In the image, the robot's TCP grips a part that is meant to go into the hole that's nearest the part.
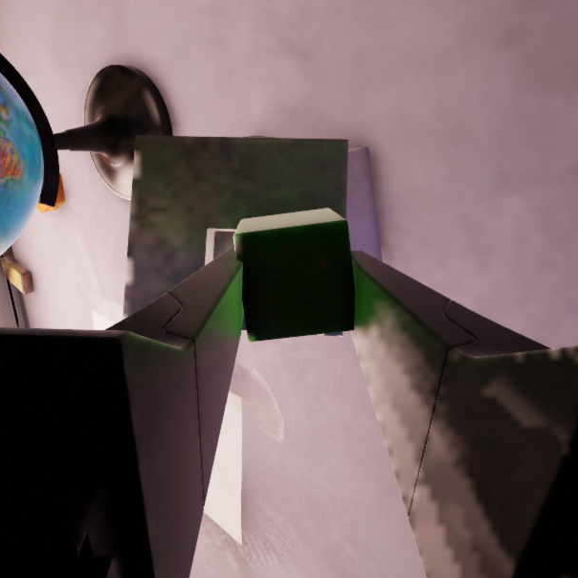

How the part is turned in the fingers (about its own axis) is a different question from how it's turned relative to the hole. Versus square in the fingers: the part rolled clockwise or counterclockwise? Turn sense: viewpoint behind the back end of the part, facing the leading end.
counterclockwise

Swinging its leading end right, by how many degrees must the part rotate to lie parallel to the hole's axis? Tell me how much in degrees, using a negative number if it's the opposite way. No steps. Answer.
+3

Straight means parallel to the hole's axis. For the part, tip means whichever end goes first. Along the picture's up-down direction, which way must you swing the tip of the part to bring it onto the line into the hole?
Downward

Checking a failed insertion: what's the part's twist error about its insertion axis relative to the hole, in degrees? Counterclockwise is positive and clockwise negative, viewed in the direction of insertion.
10°

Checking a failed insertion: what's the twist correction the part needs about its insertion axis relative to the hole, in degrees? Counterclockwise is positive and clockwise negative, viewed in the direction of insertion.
-10°

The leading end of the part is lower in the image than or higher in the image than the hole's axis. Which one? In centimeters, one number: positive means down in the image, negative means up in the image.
-0.4

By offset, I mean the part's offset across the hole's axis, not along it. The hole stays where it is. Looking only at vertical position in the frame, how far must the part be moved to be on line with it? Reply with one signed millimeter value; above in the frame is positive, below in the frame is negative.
-4 mm
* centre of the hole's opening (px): (241, 266)
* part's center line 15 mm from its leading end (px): (293, 270)
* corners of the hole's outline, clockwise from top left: (206, 228), (279, 231), (276, 305), (202, 301)
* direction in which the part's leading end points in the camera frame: [0.04, -0.14, 0.99]

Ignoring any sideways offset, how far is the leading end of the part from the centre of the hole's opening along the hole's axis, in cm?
Can't tell exactly from nearly end-on: about 1.6 to 3.3 cm. A side view would help.
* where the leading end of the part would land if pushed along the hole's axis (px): (290, 256)
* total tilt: 13°
